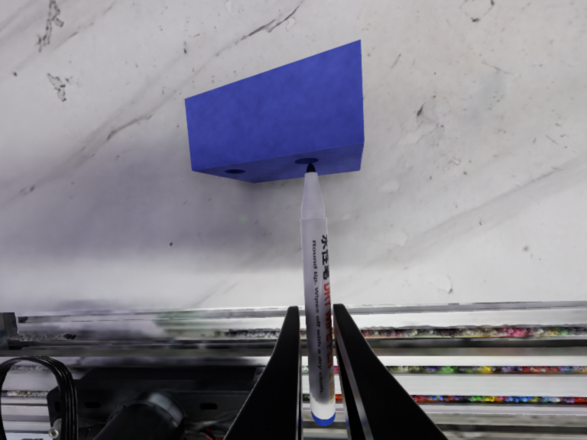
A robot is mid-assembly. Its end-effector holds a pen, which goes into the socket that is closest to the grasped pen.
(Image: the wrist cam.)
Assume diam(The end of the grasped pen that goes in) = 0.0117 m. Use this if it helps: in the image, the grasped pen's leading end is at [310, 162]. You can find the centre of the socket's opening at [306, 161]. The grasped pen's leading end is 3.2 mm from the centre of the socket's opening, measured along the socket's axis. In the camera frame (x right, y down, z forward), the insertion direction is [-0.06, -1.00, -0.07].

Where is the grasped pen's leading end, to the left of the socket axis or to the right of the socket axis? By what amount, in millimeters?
Right, 2.0 mm
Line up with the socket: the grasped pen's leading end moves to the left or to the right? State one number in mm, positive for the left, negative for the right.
2.0
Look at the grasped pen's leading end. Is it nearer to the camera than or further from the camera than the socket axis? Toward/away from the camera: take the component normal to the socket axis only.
Nearer
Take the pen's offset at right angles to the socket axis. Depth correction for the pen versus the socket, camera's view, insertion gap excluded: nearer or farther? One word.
farther
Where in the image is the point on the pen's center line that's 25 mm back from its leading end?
[313, 214]
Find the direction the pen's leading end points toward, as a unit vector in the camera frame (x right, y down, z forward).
[-0.06, -1.00, -0.04]
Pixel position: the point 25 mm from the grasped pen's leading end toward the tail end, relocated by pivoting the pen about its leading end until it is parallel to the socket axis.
[313, 214]
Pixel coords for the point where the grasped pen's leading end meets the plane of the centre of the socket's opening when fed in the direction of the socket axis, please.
[310, 156]
